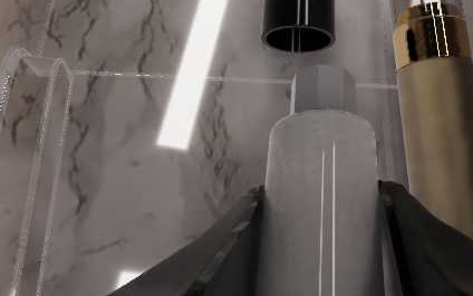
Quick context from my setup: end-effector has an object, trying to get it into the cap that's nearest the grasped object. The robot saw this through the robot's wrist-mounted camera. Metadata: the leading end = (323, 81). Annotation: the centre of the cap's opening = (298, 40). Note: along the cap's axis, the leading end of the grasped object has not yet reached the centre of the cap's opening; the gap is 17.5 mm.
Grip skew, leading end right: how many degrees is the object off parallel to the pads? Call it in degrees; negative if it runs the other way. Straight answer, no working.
+2

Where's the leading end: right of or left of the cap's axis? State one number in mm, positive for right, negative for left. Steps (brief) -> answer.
Leading end at (323, 81), cap at (298, 40)
Gap along the axis ≈ 17.5 mm
Pushed straight in, it lands at (323, 36)
Its miss has a component of 24.6 px right
Scale that way ≈ 2.69 px/mm
Offset = 24.6 / 2.69 = 9.1 mm
=> +9.1

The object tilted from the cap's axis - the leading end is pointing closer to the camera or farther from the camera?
Farther

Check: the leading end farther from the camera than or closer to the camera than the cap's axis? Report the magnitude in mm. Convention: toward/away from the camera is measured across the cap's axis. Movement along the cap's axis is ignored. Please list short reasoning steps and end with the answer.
Leading end at (323, 81), cap at (298, 40)
Gap along the axis ≈ 17.5 mm
Pushed straight in, it lands at (323, 36)
Its miss has a component of 4.4 px closer to the camera
Scale that way ≈ 1.03 px/mm
Offset = 4.4 / 1.03 = 4.3 mm
=> 4.3 mm closer

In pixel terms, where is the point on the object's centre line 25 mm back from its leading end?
(322, 148)

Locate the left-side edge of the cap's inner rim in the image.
(265, 40)

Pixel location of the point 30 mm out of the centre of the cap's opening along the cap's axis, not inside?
(297, 119)

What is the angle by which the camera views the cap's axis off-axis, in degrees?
68

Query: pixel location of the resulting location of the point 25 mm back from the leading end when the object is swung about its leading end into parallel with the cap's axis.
(323, 153)
